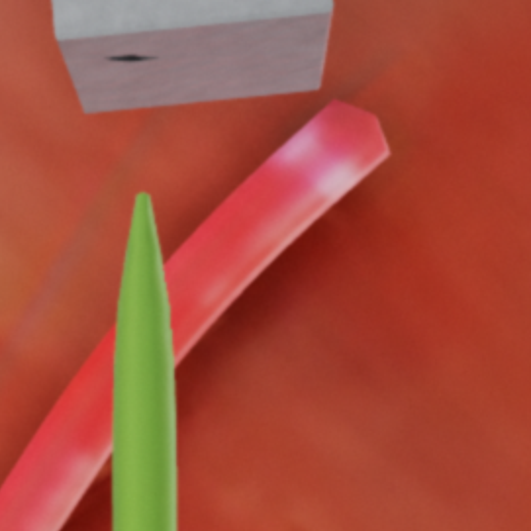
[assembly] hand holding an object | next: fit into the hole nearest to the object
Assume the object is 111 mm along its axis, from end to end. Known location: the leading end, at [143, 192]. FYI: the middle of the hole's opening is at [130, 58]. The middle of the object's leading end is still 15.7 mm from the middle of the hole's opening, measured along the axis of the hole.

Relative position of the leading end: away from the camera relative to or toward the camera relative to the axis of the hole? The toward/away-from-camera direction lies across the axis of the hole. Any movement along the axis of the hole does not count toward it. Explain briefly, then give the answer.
Leading end at [143, 192], hole at [130, 58]
Gap along the axis ≈ 15.7 mm
Pushed straight in, it lands at [130, 51]
Its miss has a component of 7.0 px toward the camera
Scale that way ≈ 2.85 px/mm
Offset = 7.0 / 2.85 = 2.5 mm
=> toward

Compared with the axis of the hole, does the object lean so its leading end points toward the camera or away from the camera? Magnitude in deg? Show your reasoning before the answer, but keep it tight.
If it were straight, the object would be seen about 77° from end-on
It's seen about 75° from end-on
Its rear end leans 77 - 75 = 2° toward the camera, so its leading end points away from the camera
=> 2 deg away

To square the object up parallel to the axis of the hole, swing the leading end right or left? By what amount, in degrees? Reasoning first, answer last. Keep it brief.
Leading end at [143, 192]
30 mm back along its center line: [144, 474]
If it were straight, that would be at [168, 474]
The difference has a component of 23.8 px left
At about 9.71 px/mm, that's 23.8 / 9.71 = 2.5 mm
Its rear end leans asin(2.5 / 30) = 5° that way, so its leading end points right
=> 5 deg left
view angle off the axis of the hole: 72 deg
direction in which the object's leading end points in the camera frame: [-0.01, -0.98, 0.20]
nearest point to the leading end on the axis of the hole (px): [142, 197]
